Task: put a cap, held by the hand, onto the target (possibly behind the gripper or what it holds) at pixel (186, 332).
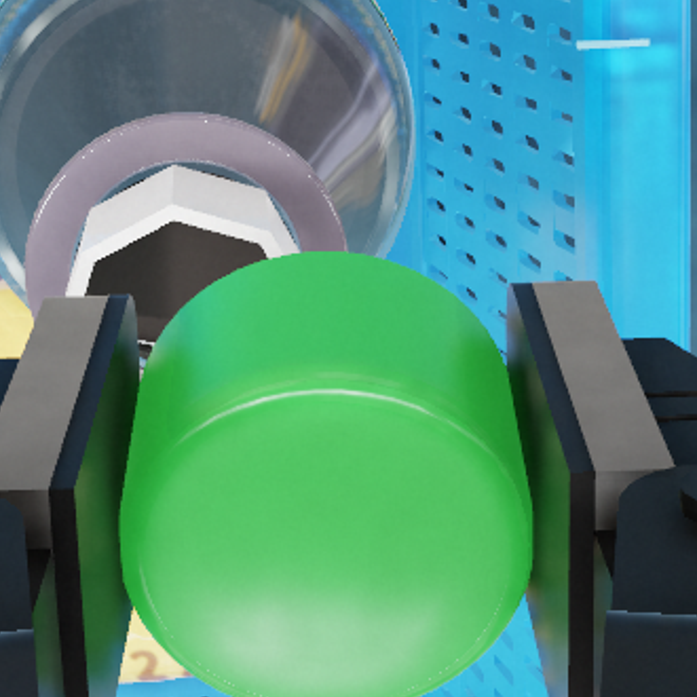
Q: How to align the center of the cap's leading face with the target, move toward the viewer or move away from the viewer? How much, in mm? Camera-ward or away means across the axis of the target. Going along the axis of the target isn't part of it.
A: Away, 1.6 mm

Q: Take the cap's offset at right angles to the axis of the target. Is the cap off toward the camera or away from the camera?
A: toward the camera

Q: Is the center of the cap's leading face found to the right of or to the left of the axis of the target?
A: Right

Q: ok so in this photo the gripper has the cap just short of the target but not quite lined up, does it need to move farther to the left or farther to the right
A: farther to the left

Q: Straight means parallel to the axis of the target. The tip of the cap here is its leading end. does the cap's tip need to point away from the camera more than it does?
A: yes

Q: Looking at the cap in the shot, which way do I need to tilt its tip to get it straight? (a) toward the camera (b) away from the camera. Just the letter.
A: b

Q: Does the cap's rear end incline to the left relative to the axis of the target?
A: Yes

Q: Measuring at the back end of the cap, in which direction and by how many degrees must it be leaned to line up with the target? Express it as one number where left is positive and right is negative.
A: -4°
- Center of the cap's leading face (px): (325, 418)
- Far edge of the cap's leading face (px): (336, 573)
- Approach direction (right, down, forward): [-0.07, -0.22, 0.97]
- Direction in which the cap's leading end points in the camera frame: [-0.01, -0.40, 0.92]
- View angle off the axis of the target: 19°

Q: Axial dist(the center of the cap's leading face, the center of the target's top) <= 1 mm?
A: No
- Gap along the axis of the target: 29.6 mm
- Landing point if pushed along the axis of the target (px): (305, 306)
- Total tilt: 11°
